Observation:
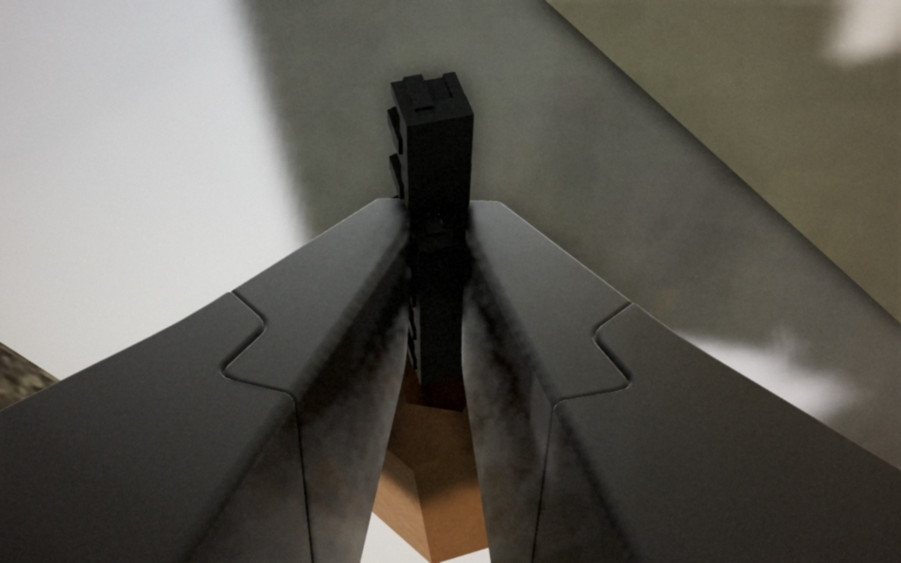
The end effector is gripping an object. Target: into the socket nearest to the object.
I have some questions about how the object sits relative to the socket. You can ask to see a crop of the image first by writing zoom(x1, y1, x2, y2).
zoom(250, 170, 600, 520)
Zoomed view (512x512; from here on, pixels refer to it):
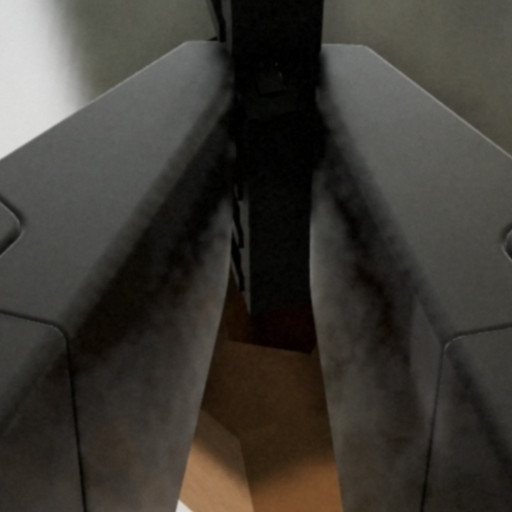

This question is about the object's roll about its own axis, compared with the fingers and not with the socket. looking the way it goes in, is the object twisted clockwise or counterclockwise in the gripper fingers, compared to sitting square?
counterclockwise

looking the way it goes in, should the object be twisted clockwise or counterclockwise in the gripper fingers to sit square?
clockwise

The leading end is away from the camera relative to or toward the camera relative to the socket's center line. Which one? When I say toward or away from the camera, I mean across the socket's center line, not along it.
Away

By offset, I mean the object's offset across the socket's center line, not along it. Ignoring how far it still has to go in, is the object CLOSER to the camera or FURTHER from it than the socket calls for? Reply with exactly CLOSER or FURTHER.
FURTHER

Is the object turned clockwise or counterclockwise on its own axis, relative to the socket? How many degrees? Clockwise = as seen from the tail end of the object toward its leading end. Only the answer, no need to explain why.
Counterclockwise, 30°

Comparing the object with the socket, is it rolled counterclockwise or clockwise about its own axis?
Counterclockwise

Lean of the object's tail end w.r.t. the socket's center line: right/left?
Right

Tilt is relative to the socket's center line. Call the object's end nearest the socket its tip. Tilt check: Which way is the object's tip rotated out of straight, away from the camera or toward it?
The tip is rotated 6° away from the camera.

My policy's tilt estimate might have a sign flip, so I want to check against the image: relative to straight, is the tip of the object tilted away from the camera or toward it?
The tip is tilted away from the camera.
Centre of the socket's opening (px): (277, 312)
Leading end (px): (277, 279)
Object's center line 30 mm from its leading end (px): (282, 60)
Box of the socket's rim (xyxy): [218, 271, 335, 355]
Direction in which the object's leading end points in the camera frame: [-0.02, 0.61, 0.79]
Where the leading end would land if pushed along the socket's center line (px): (279, 291)
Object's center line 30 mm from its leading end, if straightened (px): (243, 34)
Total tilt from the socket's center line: 8°
